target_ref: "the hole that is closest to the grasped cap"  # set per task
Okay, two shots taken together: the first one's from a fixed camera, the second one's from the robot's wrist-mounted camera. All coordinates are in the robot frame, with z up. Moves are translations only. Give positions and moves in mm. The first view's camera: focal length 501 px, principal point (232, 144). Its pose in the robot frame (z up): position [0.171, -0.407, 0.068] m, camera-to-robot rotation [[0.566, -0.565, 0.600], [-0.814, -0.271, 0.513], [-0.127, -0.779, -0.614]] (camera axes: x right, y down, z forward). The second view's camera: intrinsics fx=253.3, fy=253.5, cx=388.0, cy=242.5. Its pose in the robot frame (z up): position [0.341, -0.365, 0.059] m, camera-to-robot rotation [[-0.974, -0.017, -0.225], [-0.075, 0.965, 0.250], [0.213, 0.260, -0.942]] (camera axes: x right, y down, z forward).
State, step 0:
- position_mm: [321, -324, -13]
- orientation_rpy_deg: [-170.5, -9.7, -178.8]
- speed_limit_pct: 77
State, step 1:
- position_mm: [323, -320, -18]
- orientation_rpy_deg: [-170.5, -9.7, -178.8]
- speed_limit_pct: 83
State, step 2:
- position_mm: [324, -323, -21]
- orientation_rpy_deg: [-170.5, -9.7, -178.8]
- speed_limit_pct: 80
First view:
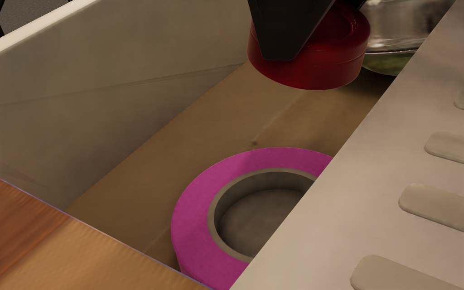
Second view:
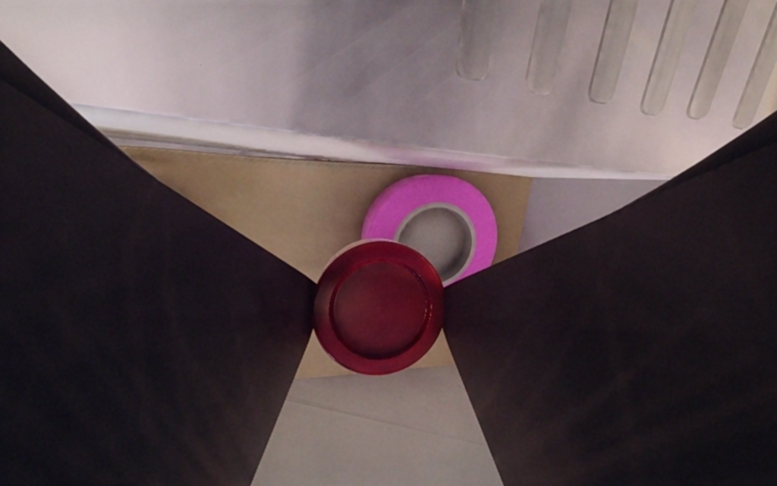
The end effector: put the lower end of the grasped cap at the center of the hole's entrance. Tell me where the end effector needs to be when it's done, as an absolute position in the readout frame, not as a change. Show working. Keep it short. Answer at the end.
Now at [324, -323, -21]
Move by [-42, -8, -44]
x: 324 - 42 = 282
y: -323 - 8 = -331
z: -21 - 44 = -65
Answer: [282, -331, -65]

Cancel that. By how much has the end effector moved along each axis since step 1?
[1, -3, -3]

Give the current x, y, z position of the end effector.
[324, -323, -21]

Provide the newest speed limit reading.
80%

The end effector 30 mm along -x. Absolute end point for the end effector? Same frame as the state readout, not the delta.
[294, -323, -21]
